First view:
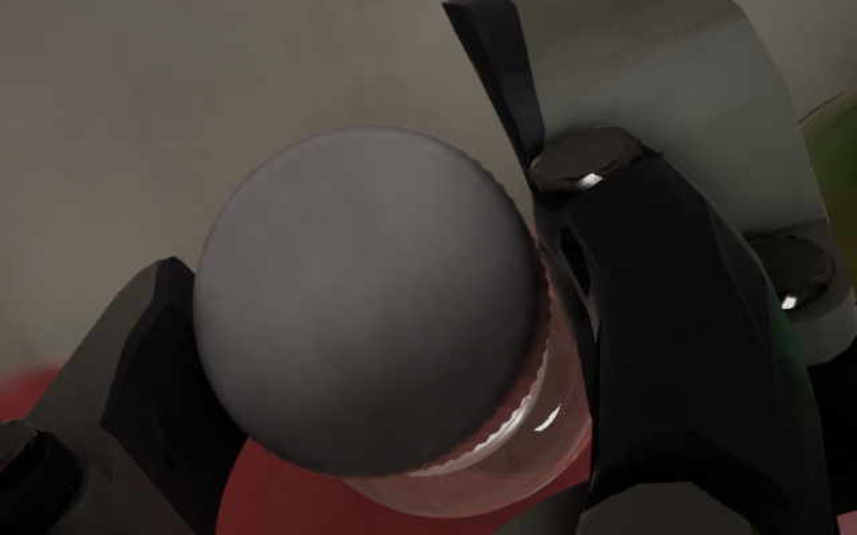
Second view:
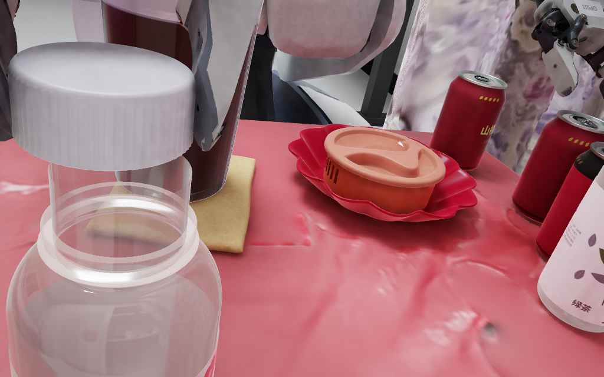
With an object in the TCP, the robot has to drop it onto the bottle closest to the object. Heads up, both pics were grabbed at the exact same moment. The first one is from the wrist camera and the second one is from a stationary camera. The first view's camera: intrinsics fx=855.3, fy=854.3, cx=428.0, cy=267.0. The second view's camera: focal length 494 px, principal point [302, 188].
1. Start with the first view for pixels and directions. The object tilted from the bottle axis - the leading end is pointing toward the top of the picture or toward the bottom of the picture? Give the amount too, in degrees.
Up, 1 degree

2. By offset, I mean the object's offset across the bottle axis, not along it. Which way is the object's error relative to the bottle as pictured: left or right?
Right

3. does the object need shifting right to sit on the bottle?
no

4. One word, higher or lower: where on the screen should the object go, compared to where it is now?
lower

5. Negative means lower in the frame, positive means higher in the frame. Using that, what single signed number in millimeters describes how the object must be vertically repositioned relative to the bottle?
-1.6 mm
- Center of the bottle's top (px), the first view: [410, 341]
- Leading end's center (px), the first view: [391, 311]
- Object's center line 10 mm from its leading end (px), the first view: [372, 301]
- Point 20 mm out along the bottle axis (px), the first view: [378, 328]
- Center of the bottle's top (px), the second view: [122, 217]
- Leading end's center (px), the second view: [108, 132]
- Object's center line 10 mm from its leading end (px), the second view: [108, 95]
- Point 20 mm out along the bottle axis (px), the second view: [123, 155]
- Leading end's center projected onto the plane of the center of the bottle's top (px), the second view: [108, 218]
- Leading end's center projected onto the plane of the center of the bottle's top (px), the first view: [431, 331]
